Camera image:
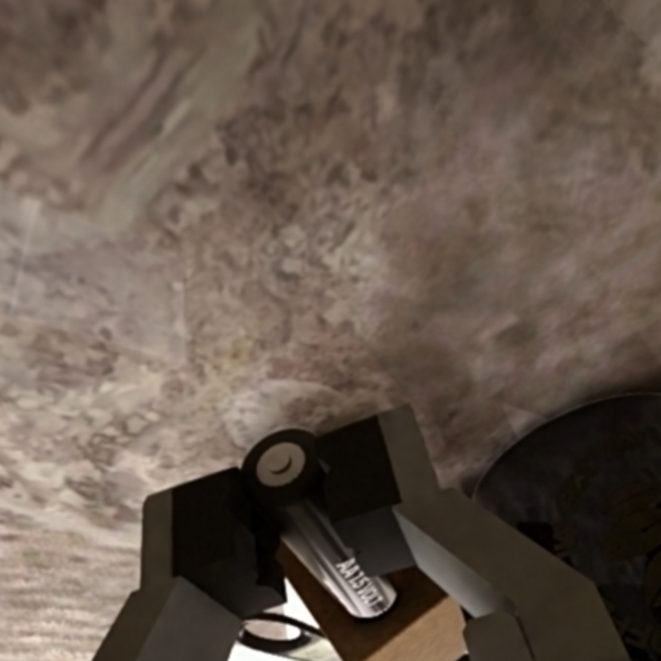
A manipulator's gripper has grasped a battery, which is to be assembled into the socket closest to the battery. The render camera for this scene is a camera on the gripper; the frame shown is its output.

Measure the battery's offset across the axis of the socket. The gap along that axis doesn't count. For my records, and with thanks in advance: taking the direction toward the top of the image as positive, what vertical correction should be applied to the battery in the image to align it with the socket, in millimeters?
+1.4 mm
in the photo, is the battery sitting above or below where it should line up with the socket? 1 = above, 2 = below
2
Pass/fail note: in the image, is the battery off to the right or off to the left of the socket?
Off to the right
